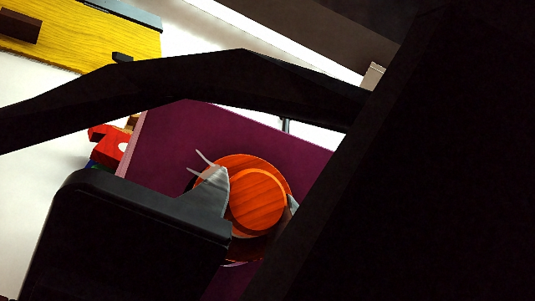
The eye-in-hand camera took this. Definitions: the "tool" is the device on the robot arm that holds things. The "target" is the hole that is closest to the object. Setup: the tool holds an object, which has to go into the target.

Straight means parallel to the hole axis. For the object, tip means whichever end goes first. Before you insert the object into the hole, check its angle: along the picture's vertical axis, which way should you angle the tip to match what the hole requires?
Up
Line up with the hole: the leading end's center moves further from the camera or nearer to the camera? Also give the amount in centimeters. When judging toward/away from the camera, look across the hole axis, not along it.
0.10 cm nearer
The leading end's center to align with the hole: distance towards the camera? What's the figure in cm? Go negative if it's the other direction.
0.10
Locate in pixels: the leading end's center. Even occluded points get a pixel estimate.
(241, 207)
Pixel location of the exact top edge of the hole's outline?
(221, 162)
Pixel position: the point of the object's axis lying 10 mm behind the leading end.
(251, 203)
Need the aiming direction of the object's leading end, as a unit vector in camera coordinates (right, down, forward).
[-0.34, 0.25, 0.91]
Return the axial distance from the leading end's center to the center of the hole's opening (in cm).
1.01
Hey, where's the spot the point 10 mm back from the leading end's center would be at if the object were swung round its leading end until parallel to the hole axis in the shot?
(252, 205)
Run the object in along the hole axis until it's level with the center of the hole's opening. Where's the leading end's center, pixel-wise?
(232, 209)
